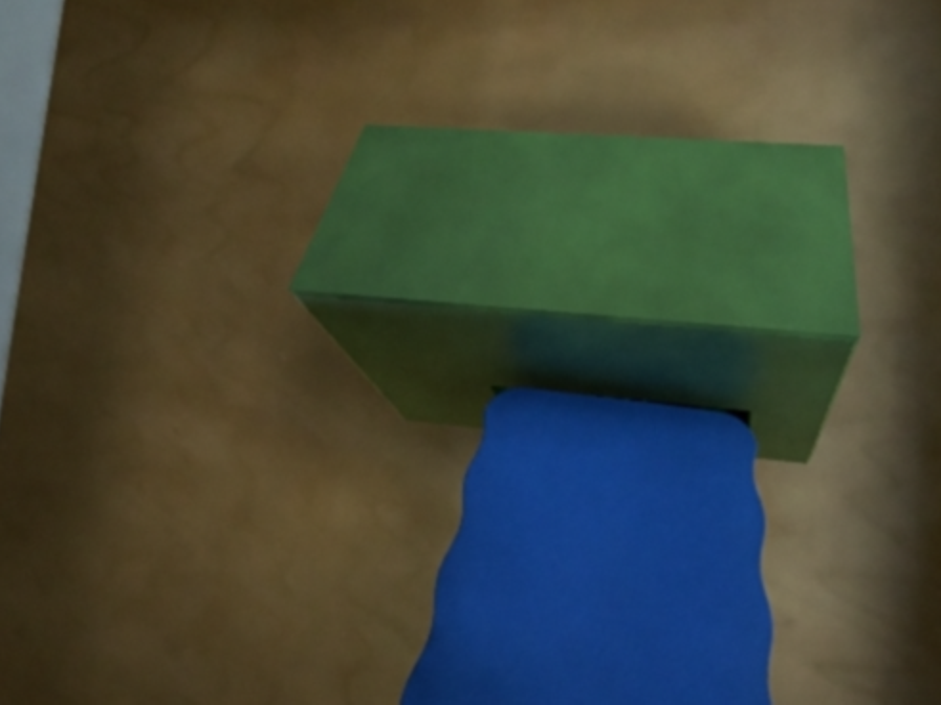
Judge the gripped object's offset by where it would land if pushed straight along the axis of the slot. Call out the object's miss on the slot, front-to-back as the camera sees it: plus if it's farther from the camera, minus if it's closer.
-5.6 mm
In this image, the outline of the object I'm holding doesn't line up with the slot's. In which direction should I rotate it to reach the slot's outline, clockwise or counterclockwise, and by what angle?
Counterclockwise, 7°.
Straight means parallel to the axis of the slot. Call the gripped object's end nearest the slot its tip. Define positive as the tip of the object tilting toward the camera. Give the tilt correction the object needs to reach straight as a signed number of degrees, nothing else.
18
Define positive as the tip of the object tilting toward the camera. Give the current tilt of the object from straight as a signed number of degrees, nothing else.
-18
